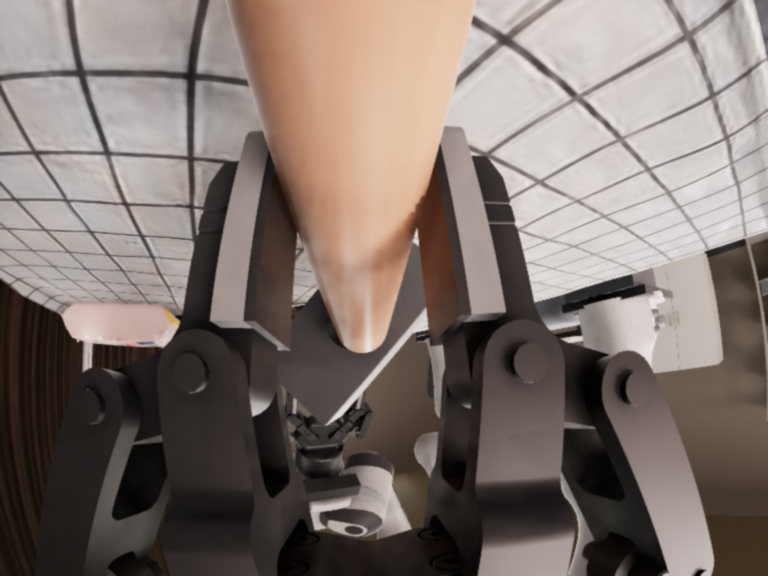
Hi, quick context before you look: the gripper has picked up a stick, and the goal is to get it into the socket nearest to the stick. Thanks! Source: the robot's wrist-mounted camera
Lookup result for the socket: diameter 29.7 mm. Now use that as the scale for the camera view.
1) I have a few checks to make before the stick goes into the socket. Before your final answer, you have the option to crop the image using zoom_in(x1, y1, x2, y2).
zoom_in(260, 220, 460, 420)
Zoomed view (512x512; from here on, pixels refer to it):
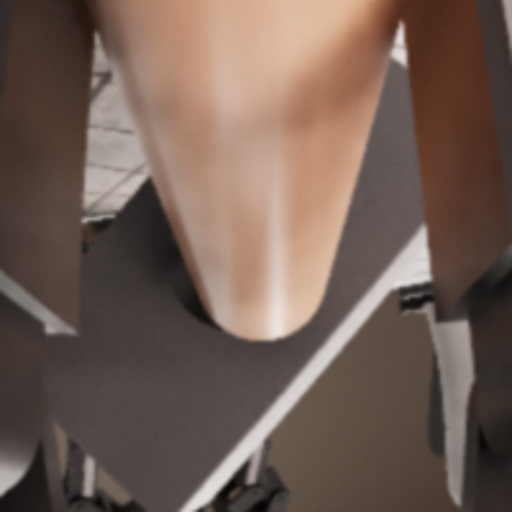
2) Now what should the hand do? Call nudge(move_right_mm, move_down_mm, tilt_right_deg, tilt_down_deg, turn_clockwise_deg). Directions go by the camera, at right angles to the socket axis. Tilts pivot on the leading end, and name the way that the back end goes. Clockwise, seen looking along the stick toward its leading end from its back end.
nudge(-5.8, -4.1, -9, 6, 0)
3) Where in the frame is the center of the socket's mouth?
(236, 259)
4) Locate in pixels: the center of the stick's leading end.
(261, 277)
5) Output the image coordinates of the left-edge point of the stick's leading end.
(196, 275)
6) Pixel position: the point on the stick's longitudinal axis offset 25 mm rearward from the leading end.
(259, 246)
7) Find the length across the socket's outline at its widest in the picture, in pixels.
143
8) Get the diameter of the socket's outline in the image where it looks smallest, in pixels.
139
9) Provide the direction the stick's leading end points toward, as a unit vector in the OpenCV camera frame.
[-0.05, 0.33, 0.94]
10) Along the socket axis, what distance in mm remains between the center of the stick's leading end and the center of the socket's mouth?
Unclear from nearly end-on: roughly 0 to 9 mm. A side view would settle it.
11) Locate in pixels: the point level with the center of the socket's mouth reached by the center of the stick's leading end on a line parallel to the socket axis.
(263, 278)
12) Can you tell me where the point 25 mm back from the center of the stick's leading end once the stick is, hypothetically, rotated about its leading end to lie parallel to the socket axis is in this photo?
(237, 261)
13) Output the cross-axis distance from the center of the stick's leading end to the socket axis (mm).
7.1
